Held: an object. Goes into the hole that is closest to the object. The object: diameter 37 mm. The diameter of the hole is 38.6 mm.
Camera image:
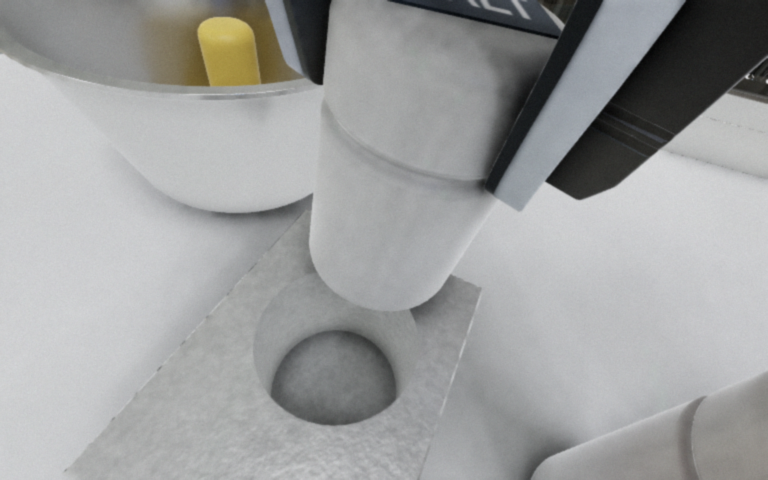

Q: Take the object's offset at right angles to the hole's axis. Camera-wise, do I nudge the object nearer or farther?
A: nearer
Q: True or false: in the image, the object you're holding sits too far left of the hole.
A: False
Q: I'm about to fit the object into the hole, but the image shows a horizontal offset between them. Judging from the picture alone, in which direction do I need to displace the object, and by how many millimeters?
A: Left, 7 mm.
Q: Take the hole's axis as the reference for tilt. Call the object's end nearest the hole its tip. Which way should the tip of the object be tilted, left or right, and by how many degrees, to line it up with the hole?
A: Right, 5 degrees
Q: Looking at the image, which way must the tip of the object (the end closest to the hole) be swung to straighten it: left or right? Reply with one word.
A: right
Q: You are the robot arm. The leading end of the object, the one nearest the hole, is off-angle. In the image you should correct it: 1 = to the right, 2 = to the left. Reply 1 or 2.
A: 1
